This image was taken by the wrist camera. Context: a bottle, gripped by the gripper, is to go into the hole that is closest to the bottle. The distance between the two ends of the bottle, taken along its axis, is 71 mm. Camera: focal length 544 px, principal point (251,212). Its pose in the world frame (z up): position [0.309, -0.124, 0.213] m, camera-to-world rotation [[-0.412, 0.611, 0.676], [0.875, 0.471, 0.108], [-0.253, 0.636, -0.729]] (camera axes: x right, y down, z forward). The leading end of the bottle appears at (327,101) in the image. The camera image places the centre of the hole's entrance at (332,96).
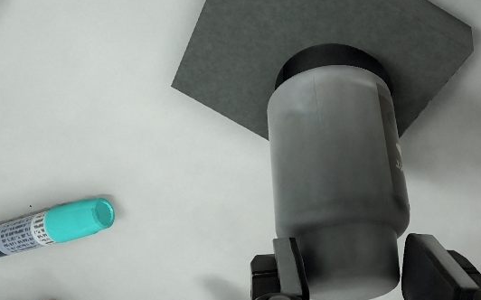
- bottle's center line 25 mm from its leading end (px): (334,160)
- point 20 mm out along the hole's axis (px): (324,123)
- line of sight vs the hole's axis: 29 deg
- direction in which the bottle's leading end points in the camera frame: [-0.03, -0.89, 0.46]
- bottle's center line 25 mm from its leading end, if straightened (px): (316,138)
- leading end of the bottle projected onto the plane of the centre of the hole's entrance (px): (331,88)
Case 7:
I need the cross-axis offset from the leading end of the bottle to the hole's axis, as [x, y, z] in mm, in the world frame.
[2.8, 2.0, 0.0]
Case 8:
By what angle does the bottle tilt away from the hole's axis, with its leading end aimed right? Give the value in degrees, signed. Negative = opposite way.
-19
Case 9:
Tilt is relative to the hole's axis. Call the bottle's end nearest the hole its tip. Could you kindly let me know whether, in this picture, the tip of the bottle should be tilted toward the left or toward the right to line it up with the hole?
The tip should be tilted toward the right.
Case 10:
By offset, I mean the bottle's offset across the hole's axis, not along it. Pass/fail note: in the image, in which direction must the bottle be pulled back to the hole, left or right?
Right
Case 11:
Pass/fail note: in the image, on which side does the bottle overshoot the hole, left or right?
Left
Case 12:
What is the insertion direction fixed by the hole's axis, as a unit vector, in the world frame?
[0.00, 0.00, -1.00]
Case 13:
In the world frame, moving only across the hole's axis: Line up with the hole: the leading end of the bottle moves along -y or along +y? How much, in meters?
0.0020 m +y
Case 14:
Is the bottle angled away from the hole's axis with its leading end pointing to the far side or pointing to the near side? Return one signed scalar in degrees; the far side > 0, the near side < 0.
-20
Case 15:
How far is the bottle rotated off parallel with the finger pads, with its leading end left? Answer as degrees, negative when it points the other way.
0
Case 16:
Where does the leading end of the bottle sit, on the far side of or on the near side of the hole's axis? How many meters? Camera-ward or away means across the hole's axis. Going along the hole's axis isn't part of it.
0.0032 m to the near side
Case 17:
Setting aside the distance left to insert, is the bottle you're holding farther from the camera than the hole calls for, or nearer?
Nearer
